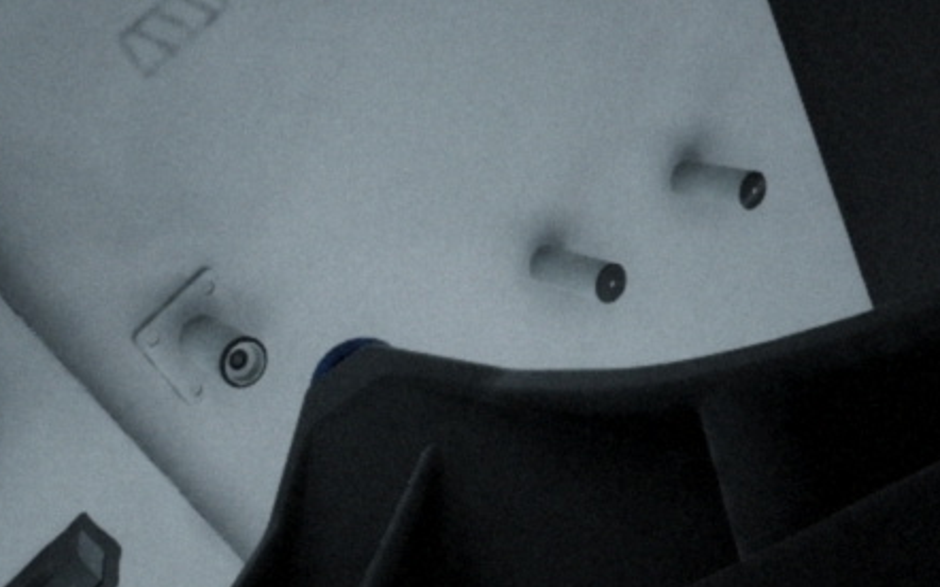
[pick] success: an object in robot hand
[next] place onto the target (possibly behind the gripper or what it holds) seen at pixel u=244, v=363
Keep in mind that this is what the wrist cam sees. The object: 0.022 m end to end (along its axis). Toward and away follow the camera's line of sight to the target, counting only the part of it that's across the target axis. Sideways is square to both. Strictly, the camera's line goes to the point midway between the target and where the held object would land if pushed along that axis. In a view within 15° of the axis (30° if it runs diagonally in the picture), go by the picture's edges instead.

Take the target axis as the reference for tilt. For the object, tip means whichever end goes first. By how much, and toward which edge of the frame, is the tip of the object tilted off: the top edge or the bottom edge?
11° toward the top edge
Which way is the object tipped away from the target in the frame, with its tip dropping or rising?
rising
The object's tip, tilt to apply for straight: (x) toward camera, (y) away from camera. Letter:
x
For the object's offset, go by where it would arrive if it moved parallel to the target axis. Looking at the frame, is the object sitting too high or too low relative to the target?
Too high
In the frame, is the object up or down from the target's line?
It's up from the line in the frame.
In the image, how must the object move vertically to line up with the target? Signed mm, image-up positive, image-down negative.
-5 mm
